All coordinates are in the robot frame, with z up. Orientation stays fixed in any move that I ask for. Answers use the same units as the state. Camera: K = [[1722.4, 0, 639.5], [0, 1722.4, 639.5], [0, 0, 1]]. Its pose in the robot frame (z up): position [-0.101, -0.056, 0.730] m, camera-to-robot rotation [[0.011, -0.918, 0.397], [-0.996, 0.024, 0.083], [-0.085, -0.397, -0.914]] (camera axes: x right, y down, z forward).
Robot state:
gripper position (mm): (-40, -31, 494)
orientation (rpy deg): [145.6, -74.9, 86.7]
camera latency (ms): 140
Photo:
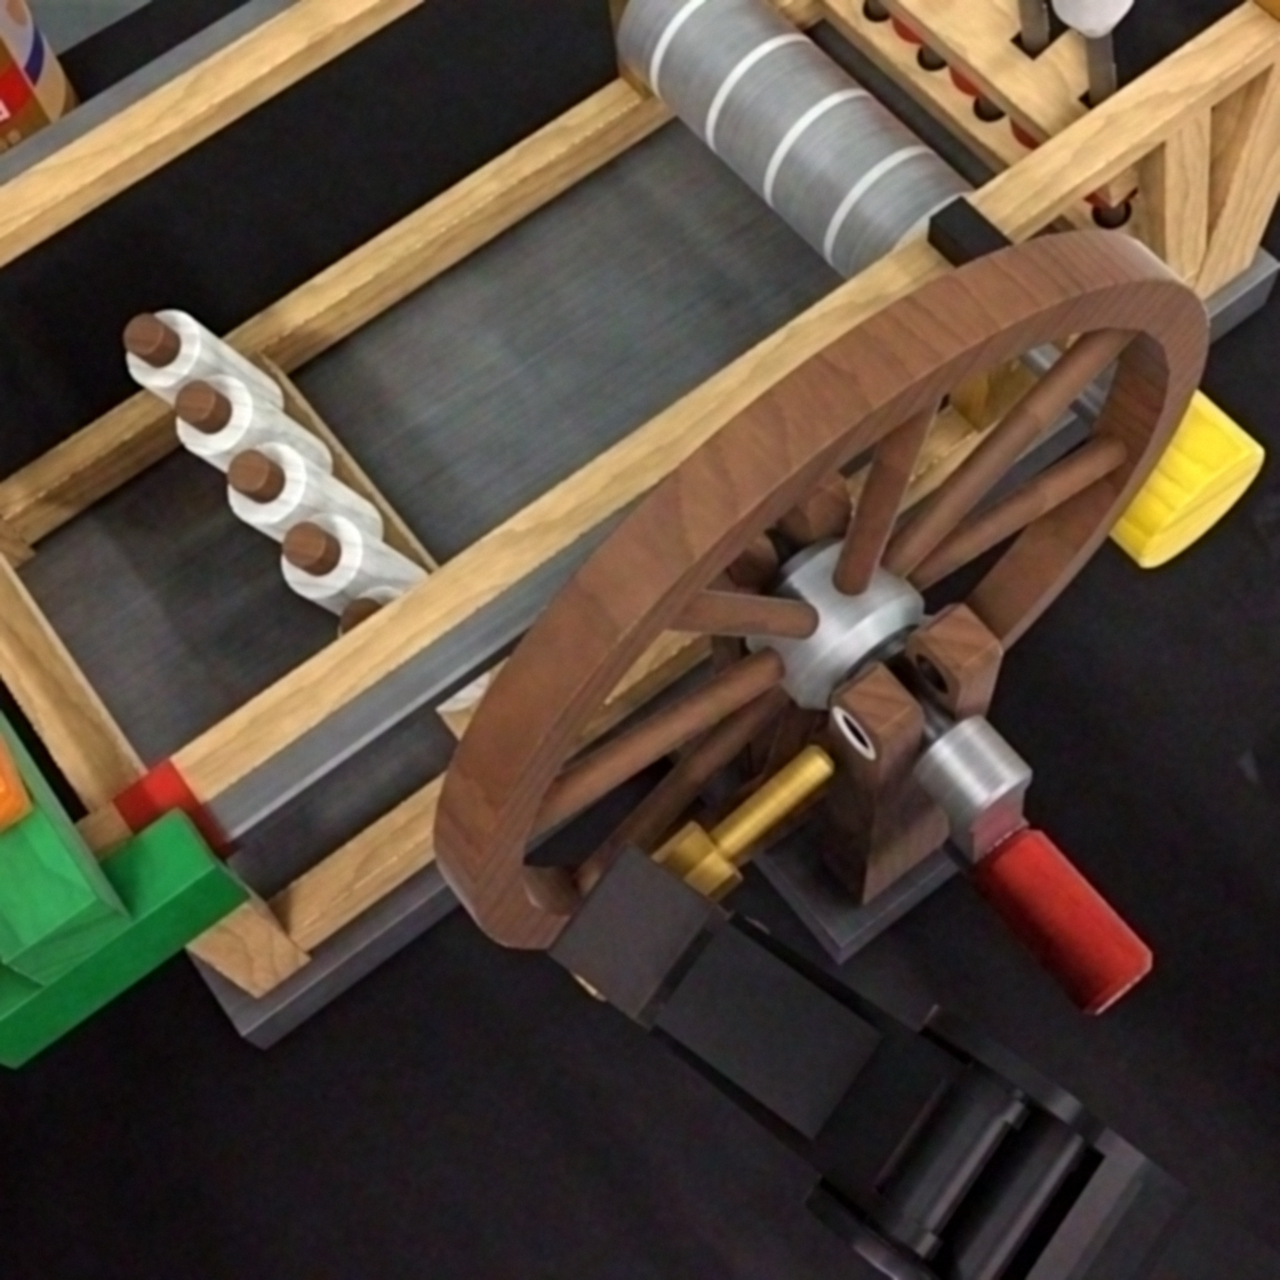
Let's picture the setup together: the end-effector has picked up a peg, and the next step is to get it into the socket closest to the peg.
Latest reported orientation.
[145.6, -74.9, 86.7]
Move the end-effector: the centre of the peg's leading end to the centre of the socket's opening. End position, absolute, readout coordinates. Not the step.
(-37, -35, 494)
